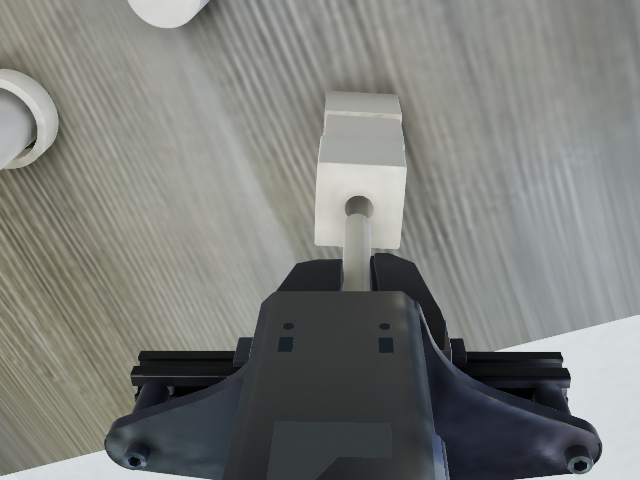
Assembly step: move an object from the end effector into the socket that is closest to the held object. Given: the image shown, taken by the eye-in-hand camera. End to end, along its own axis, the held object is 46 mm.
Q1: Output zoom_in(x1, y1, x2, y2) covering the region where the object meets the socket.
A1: zoom_in(310, 180, 420, 290)
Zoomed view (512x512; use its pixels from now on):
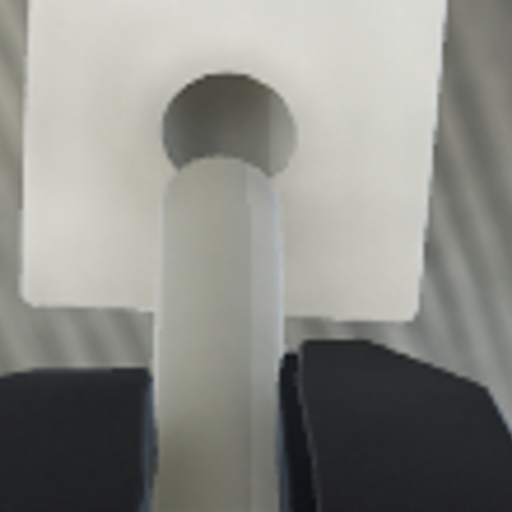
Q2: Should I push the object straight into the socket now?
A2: No. Shift the object 1 mm right and 5 mm to the near side. Then slide it straight in.
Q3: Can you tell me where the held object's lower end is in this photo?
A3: (219, 207)
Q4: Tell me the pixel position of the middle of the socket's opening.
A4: (227, 134)
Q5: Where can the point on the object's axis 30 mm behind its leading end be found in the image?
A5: (218, 432)
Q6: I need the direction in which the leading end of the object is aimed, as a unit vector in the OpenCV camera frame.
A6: [0.05, -0.49, 0.87]
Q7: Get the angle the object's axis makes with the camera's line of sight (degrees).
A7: 28°
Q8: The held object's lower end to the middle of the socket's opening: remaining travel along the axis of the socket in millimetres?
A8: 2 mm
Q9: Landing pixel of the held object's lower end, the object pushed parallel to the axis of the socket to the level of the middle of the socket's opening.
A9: (219, 193)
